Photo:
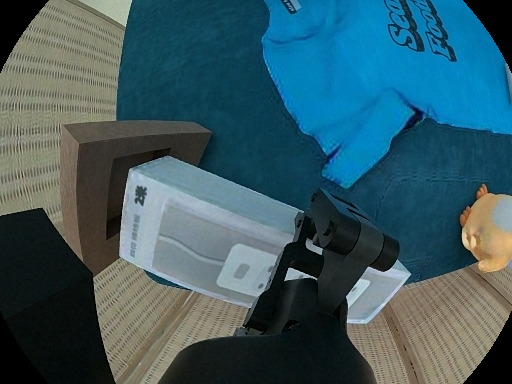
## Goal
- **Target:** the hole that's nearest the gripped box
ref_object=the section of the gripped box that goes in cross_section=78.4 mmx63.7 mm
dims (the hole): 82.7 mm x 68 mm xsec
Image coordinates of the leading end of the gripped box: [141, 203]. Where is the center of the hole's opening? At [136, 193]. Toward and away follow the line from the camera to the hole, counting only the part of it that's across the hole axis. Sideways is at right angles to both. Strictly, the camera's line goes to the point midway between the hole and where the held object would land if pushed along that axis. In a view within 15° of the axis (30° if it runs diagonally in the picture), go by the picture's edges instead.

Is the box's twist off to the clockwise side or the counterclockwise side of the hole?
clockwise
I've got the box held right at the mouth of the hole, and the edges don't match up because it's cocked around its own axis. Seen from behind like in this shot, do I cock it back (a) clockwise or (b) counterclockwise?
b
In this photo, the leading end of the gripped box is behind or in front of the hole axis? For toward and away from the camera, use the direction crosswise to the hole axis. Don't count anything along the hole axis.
in front
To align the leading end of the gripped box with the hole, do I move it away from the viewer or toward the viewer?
away
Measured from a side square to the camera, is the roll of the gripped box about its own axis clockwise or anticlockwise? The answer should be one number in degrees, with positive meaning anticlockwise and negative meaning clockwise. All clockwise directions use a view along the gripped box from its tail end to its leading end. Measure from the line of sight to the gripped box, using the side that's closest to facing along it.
32
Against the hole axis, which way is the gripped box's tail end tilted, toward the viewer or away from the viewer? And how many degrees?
away, 7°
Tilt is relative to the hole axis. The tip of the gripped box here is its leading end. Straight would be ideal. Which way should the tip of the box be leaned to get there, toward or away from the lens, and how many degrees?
Away from the lens, 7°
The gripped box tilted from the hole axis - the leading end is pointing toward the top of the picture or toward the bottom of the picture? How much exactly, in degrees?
down, 13°
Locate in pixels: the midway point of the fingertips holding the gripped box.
[284, 262]
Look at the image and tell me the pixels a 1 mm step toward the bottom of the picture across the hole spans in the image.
1.1
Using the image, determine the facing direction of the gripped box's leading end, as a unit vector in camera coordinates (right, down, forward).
[-0.91, -0.38, -0.14]
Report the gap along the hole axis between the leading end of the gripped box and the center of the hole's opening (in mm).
12.6 mm
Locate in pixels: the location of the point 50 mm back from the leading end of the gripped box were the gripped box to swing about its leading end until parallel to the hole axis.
[185, 237]
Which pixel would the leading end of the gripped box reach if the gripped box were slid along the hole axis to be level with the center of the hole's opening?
[132, 195]
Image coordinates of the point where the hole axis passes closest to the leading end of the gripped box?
[145, 200]
